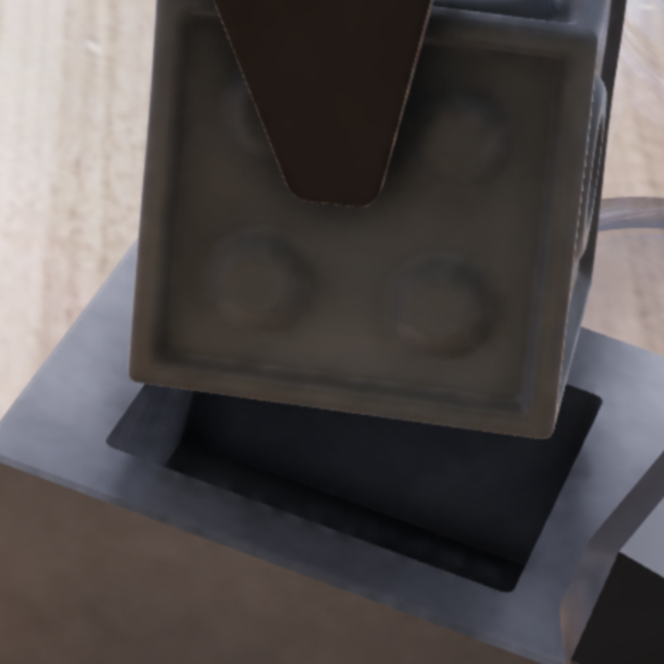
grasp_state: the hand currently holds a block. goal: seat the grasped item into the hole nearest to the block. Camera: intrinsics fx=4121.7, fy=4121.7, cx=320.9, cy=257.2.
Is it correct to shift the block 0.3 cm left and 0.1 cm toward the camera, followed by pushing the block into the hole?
Not yet. That move goes the wrong way. Tilt the block's top 9.8 deg right and 7.1 deg toward the camera, pivoting on its lower end. Turn it 6.1 deg clockwise, as seen from its top. Move the block 0.3 cm right and 0.1 cm toward the camera. Then push it straight in.

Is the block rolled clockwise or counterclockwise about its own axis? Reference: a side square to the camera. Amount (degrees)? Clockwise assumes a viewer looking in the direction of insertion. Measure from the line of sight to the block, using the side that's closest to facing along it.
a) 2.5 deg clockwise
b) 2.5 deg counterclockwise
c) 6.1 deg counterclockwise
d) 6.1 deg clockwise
d
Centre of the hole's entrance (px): (363, 420)
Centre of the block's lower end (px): (367, 336)
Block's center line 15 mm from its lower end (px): (377, 230)
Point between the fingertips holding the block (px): (362, 115)
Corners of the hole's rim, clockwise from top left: (229, 262), (605, 397), (511, 595), (102, 444)
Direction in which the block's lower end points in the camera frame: [-0.09, 0.93, 0.36]
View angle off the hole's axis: 59.2 deg
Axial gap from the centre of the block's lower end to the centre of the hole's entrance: 1.2 cm
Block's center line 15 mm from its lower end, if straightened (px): (395, 240)
